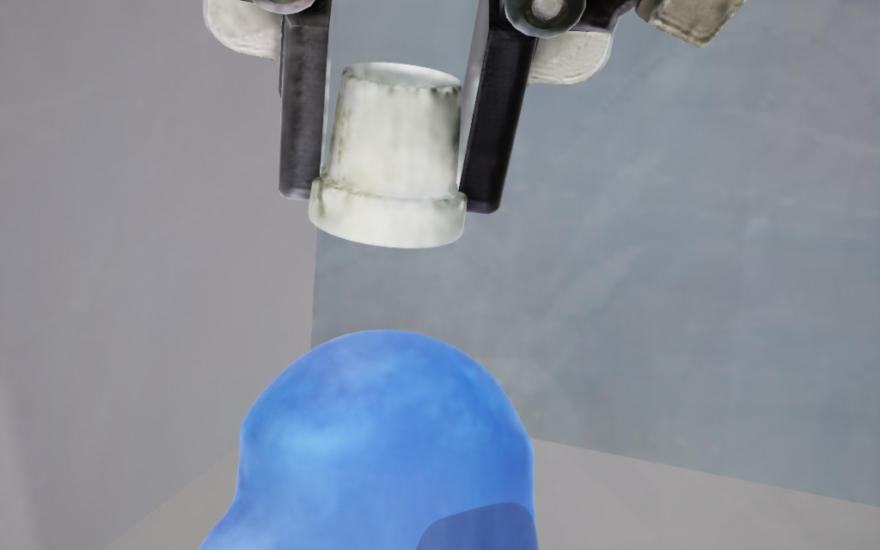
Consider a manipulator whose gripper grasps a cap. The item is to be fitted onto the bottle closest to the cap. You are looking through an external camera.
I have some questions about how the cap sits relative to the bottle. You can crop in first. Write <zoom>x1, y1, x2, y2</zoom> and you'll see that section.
<zoom>150, 0, 690, 540</zoom>
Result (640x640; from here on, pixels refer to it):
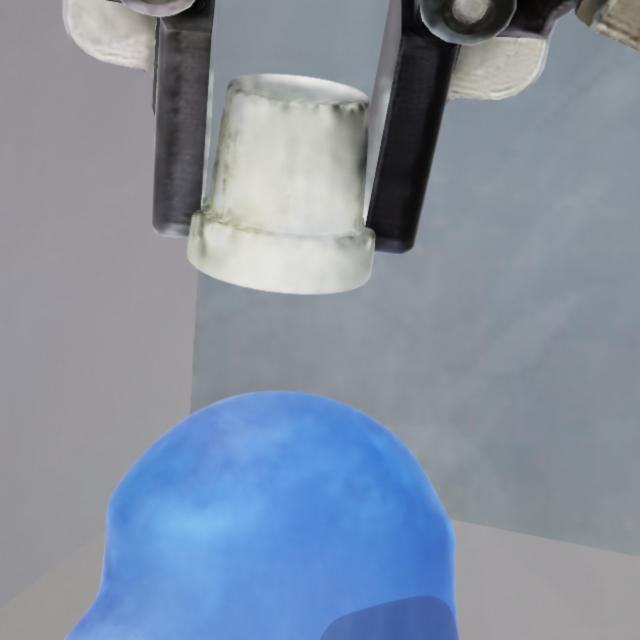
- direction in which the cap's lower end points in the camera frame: [-0.12, 0.94, 0.31]
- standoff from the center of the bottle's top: 22 mm
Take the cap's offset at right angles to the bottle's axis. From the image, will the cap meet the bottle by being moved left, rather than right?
No
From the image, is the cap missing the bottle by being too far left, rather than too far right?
Yes
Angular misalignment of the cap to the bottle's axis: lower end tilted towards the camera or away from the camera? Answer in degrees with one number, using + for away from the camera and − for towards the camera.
2
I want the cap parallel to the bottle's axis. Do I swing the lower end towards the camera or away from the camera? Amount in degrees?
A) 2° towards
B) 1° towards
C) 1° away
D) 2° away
A
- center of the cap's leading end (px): (278, 266)
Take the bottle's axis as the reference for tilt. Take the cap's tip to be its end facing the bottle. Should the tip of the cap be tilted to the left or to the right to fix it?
The tip should be tilted to the right.
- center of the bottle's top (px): (276, 400)
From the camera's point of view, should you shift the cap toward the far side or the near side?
The far side
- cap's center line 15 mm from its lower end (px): (291, 160)
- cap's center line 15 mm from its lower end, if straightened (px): (285, 159)
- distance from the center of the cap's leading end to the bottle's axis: 7 mm
